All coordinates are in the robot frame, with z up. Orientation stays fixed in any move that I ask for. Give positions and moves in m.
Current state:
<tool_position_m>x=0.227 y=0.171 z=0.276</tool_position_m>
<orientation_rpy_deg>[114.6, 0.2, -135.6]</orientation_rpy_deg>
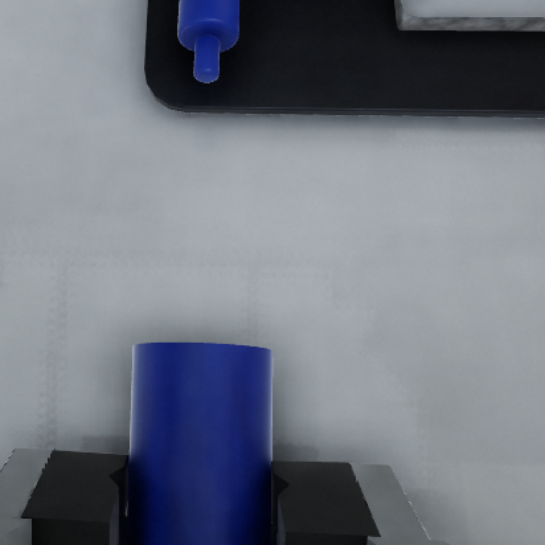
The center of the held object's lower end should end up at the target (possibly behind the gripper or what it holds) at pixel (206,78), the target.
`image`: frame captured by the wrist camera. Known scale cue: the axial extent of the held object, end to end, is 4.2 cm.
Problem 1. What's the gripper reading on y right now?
0.171 m
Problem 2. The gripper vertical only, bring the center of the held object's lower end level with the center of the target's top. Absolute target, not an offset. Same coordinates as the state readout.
x=0.227 y=0.171 z=0.230
